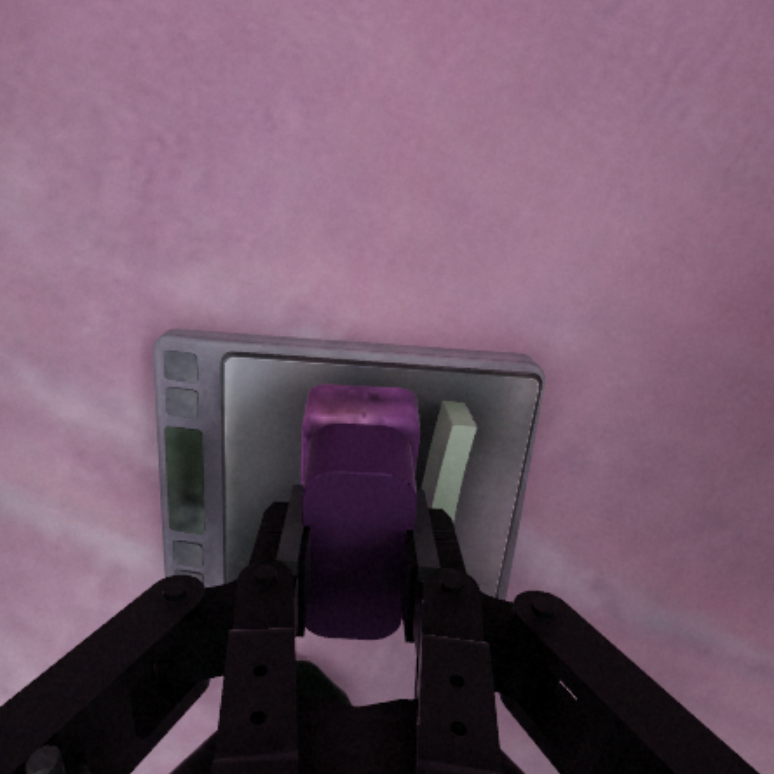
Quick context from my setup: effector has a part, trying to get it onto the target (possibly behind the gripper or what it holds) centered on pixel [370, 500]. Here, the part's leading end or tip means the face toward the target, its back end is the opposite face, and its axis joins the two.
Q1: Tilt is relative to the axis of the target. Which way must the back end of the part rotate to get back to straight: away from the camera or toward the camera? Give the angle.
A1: Toward the camera, 9°

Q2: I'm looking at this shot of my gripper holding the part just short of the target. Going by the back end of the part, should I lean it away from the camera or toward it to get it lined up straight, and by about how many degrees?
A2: Toward the camera, 9°

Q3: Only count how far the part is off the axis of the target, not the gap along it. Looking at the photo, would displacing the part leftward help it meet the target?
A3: No

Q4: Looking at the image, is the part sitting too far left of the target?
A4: Yes

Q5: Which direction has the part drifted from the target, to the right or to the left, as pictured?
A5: It has drifted to the left.

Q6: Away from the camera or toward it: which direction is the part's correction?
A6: Away from the camera.

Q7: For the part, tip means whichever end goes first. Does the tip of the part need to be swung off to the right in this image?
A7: No.

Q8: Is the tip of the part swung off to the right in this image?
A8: Yes.

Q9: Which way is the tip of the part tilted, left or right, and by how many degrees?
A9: Right, 2 degrees
